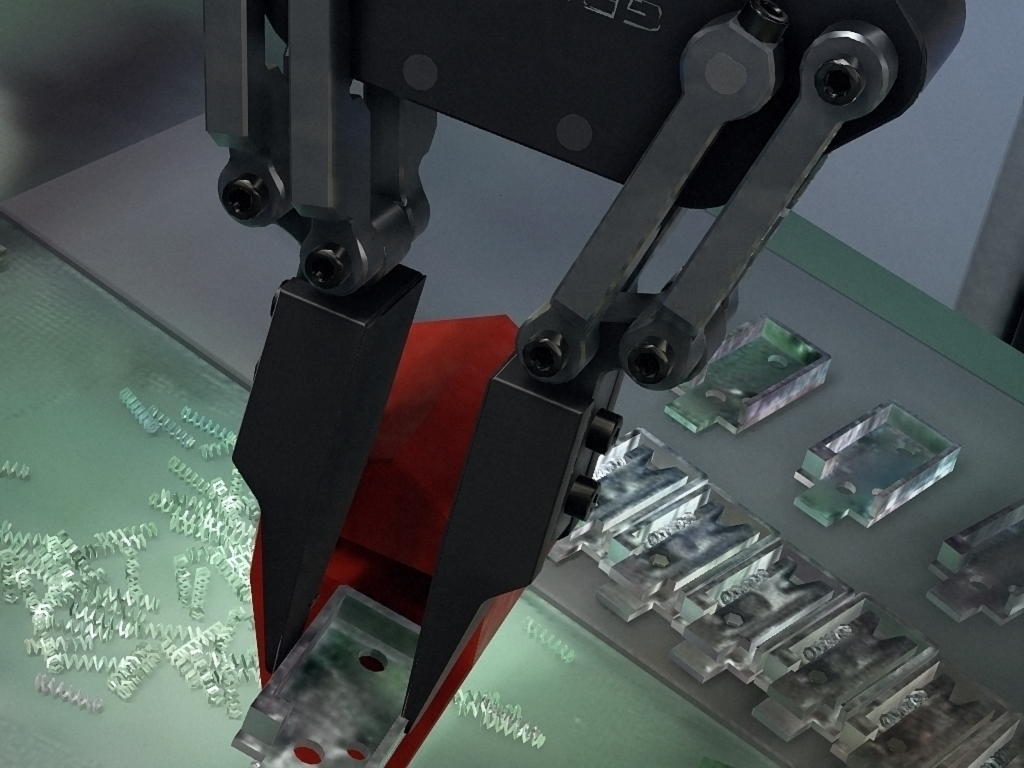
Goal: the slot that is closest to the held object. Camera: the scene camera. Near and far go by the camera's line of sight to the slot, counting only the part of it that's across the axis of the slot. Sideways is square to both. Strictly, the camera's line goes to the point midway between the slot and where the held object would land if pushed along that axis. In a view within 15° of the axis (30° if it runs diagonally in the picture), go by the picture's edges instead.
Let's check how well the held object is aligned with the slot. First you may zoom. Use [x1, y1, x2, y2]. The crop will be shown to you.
[200, 328, 640, 768]
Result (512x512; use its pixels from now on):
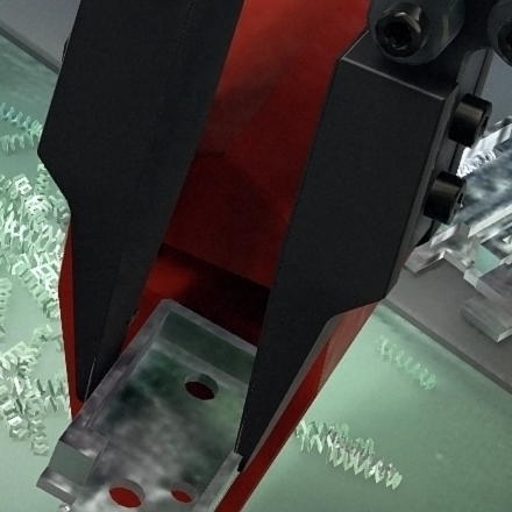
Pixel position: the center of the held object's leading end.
(224, 350)
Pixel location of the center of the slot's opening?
(196, 283)
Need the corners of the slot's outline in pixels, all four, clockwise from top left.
(126, 227), (276, 291), (265, 339), (117, 275)
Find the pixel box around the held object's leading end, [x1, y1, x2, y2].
[149, 295, 299, 406]
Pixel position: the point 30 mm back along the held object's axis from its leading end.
(118, 502)
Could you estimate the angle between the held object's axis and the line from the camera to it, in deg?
44 degrees
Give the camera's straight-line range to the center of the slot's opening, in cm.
39.4 cm
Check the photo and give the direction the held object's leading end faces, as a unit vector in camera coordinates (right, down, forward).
[0.37, -0.50, 0.78]
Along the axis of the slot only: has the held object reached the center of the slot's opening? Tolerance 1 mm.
No
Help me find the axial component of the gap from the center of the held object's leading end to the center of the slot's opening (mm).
5 mm
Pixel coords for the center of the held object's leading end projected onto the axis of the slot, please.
(180, 304)
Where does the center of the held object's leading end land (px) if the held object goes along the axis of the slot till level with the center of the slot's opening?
(239, 328)
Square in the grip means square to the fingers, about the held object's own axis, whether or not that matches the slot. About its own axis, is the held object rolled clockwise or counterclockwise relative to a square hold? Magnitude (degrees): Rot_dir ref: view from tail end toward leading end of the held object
Clockwise, 8 degrees
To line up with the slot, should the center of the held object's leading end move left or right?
Left
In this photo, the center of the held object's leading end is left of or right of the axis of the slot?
Right
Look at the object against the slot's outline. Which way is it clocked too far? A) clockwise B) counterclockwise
A
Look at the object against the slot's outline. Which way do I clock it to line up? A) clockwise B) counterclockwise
B
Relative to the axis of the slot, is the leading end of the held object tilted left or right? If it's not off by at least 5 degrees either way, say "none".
none
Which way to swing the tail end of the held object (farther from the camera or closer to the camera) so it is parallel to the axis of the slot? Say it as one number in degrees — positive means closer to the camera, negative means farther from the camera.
-1
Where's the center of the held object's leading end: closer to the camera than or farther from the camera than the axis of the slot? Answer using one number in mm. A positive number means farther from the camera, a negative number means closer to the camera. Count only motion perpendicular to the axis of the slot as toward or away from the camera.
2
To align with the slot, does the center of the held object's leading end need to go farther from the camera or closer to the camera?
Closer
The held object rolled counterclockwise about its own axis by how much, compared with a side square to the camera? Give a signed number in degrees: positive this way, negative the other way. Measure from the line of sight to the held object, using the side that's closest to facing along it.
8
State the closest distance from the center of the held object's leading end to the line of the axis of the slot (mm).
8 mm
